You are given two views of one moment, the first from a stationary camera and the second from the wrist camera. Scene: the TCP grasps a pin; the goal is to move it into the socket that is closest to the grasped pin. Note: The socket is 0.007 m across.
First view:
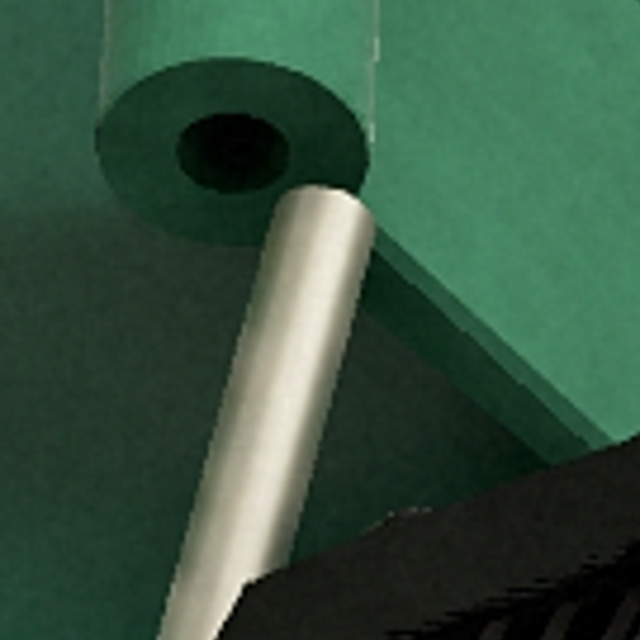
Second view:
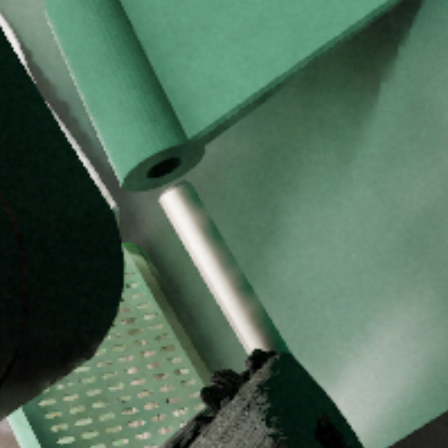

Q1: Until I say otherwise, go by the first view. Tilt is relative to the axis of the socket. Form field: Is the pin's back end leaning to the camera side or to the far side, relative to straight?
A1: The back end leans 7° to the far side.
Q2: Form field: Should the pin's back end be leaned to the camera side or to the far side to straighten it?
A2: The back end should be leaned 7° to the camera side.
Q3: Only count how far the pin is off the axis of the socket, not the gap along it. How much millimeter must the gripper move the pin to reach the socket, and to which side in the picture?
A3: 5.8 mm to the left
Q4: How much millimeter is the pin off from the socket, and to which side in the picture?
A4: 5.8 mm to the right
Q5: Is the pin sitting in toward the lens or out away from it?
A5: in
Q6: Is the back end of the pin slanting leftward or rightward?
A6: It slants leftward.
